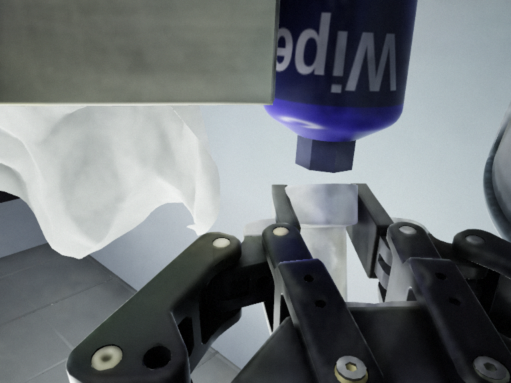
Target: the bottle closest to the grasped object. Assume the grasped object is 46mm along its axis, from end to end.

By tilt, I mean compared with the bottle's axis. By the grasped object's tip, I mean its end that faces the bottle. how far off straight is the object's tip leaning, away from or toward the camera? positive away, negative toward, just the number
+23°
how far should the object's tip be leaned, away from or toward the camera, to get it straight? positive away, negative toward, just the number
-23°
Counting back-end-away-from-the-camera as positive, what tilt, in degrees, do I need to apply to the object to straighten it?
23 degrees
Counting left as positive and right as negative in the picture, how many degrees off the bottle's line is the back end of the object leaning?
-8°
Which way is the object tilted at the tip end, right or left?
Left
